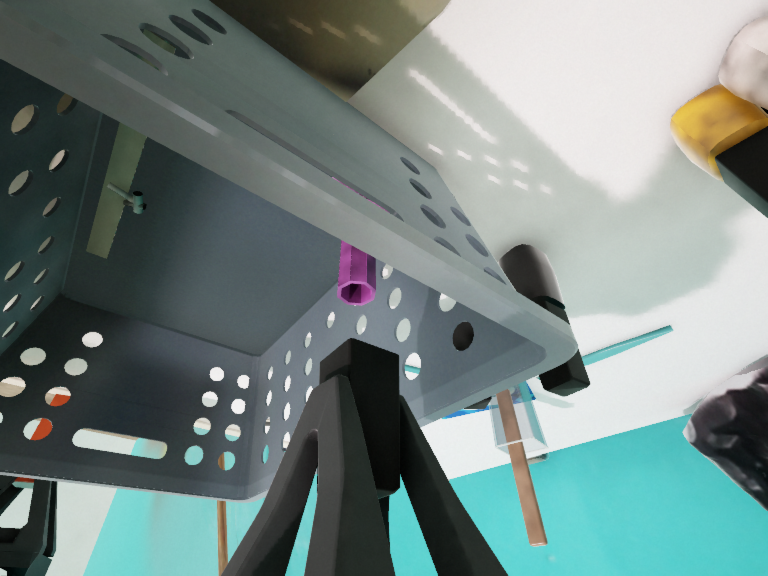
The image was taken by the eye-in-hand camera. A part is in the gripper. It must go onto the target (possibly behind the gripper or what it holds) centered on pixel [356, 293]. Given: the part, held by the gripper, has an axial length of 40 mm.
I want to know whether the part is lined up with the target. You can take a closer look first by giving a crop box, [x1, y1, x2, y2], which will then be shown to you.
[230, 260, 440, 470]
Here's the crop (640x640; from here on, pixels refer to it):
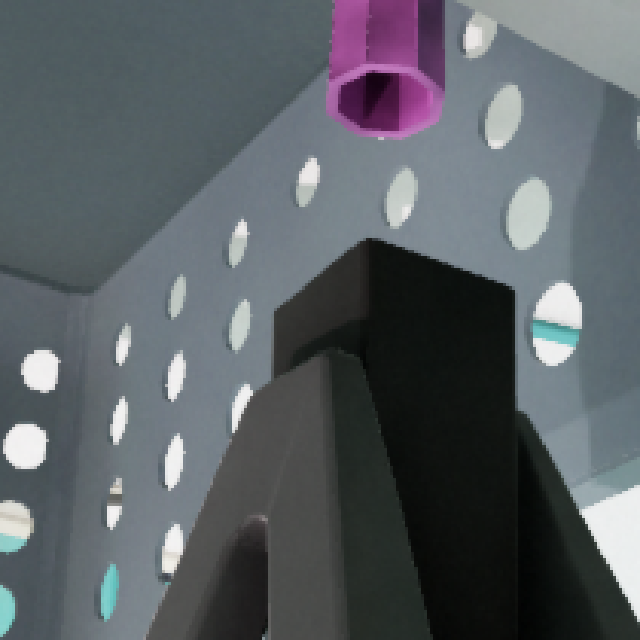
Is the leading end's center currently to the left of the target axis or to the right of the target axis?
right
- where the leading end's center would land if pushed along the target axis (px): (398, 103)
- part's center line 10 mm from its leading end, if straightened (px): (391, 390)
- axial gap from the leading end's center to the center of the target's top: 27.9 mm
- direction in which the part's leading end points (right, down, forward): [-0.04, -0.76, 0.64]
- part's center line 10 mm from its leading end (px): (392, 390)
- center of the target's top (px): (384, 102)
